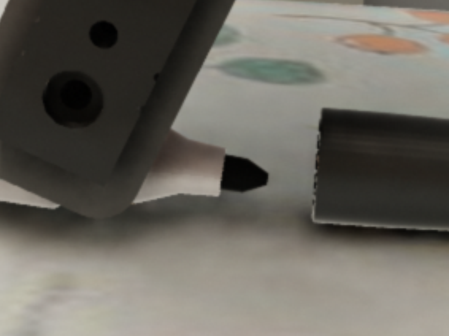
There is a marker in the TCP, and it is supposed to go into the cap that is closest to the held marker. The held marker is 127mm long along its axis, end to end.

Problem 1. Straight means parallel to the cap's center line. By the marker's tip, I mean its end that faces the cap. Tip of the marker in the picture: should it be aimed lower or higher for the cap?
higher

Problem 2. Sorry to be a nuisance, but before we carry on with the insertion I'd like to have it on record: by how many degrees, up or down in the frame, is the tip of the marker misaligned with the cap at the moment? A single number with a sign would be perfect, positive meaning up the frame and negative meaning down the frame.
-5°

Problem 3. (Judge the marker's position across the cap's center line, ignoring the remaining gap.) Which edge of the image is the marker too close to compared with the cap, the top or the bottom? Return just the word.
bottom

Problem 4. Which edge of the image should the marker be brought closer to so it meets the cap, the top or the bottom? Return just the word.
top

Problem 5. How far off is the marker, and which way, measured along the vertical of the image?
2.4 mm toward the bottom
